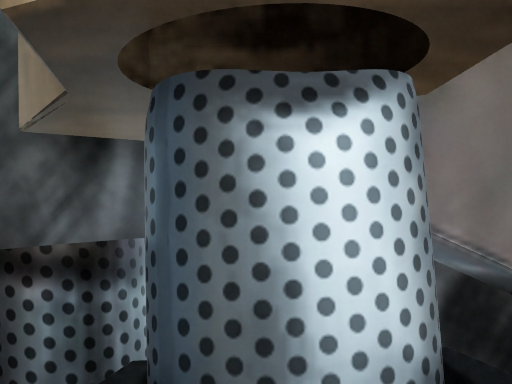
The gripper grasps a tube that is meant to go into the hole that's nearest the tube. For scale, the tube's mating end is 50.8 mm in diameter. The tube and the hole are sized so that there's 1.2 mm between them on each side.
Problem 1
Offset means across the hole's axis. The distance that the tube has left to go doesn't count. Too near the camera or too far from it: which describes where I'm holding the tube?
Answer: Too far from it.
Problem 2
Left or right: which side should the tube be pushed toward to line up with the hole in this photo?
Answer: left
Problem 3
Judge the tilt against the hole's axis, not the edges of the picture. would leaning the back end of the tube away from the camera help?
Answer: yes
